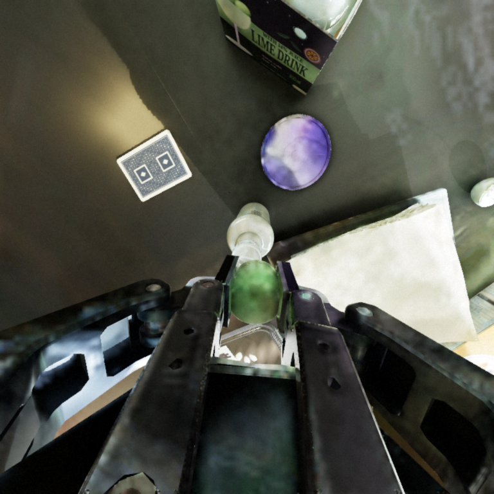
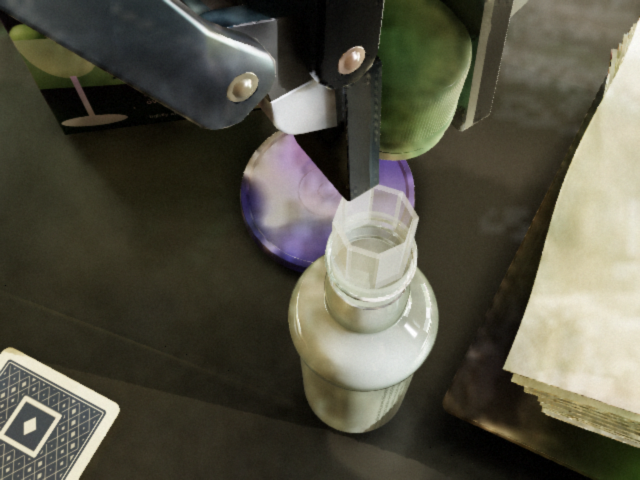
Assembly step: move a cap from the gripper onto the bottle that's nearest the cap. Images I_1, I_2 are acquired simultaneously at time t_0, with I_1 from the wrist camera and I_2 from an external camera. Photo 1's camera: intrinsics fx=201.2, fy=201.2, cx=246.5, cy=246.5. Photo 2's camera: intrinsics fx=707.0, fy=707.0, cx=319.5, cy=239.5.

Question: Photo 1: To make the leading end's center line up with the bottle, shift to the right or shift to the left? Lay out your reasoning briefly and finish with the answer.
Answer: Leading end at (256, 278), bottle at (244, 268)
Gap along the axis ≈ 27.3 mm
Pushed straight on, it lands at (257, 258)
Its miss has a component of 11.8 px to the right
Scale that way ≈ 1.41 px/mm
Offset = 11.8 / 1.41 = 8.4 mm
=> Left

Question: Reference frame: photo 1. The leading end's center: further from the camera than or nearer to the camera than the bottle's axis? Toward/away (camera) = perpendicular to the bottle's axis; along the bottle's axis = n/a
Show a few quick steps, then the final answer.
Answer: Photo 1: leading end at (256, 278), bottle at (244, 268)
Photo 2: leading end at (390, 109), bottle at (375, 220)
Let g be the gap along the axis, d the offset away from photo 1's camera, and s the offset to the right in photo 1
s ≈ 8.3 mm
In photo 1 it looks 4.2 mm out along the axis: 0.47 g + 0.88 d - 0.05 s = 4.2
In photo 2 it looks 23.7 mm out along the axis: 0.46 g - 0.67 d + 0.58 s = 23.7
Solving: g = 27.4 mm, d = -9.4 mm
=> Nearer

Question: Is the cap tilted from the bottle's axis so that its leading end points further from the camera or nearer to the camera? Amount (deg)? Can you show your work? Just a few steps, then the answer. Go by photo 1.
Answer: Leading end at (256, 278)
20 mm back along its center line: (254, 302)
If it were straight, that would be at (254, 299)
The difference has a component of 2.6 px further from the camera
At about 1.71 px/mm, that's 2.6 / 1.71 = 1.5 mm
Its tail end leans asin(1.5 / 20) = 4° that way, so its leading end points nearer to the camera
=> Nearer, 4 deg

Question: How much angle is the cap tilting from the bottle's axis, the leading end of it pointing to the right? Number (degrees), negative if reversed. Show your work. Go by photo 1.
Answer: Leading end at (256, 278)
20 mm back along its center line: (254, 302)
If it were straight, that would be at (254, 299)
The difference has a component of 0.2 px to the left
At about 2.07 px/mm, that's 0.2 / 2.07 = 0.1 mm
Its tail end leans asin(0.1 / 20) = 0° that way
=> 0

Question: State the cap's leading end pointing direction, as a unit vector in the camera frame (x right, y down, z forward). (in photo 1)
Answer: [0.09, -0.44, 0.89]

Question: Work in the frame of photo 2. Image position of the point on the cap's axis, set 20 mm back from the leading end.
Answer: (403, 51)

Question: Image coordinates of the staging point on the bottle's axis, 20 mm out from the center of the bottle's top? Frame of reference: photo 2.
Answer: (381, 177)

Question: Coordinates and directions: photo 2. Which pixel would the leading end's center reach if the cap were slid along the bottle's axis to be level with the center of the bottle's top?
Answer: (381, 175)

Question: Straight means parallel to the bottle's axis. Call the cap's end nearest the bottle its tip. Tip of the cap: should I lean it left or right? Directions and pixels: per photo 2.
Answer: Right.

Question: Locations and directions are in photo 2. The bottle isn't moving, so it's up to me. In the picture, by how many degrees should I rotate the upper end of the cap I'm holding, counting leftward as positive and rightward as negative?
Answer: 3°
